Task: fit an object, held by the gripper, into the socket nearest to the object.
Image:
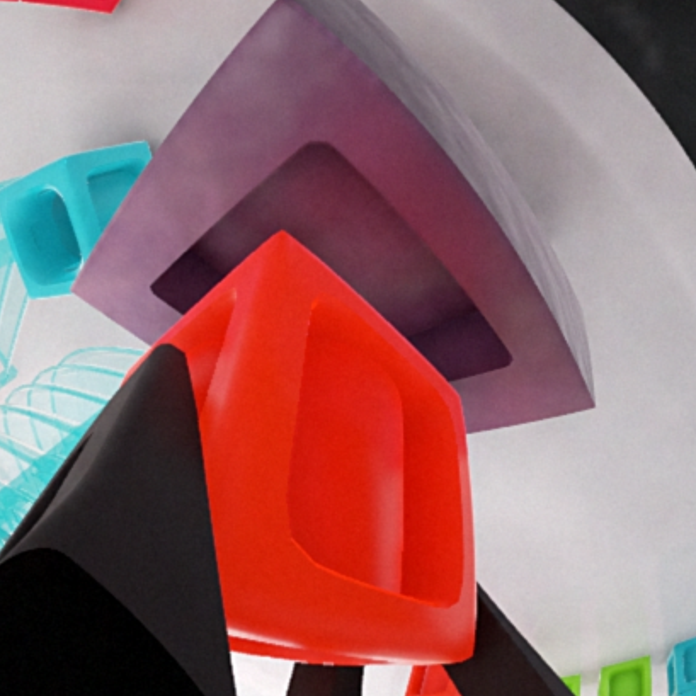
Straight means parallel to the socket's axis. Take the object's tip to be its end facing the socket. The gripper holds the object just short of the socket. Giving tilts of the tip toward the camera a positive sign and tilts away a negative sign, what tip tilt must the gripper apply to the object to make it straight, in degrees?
+12°

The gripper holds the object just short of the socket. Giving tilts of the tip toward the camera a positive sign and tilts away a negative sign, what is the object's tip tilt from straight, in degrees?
-12°

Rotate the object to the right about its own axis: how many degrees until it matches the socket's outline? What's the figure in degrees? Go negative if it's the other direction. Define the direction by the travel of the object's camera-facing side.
0

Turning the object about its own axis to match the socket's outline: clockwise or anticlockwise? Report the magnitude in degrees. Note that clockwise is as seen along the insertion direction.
0°

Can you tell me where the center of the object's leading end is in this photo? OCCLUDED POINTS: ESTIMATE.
[289, 380]

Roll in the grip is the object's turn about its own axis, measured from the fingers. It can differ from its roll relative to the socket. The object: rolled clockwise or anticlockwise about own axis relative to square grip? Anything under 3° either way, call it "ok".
ok

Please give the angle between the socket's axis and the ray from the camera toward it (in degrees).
53

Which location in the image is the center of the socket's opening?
[321, 322]

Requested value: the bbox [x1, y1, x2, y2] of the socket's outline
[146, 132, 517, 412]

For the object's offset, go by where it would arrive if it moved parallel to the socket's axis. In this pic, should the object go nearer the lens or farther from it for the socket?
Nearer

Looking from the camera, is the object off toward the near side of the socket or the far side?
Far side

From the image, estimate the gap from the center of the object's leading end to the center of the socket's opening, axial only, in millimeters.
8.4

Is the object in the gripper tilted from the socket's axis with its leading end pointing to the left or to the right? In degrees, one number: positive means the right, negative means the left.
-8

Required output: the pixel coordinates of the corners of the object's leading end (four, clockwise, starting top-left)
[127, 366], [282, 221], [462, 392], [290, 465]

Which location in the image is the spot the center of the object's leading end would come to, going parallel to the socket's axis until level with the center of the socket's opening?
[302, 342]

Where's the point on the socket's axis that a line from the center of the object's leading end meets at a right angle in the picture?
[309, 362]
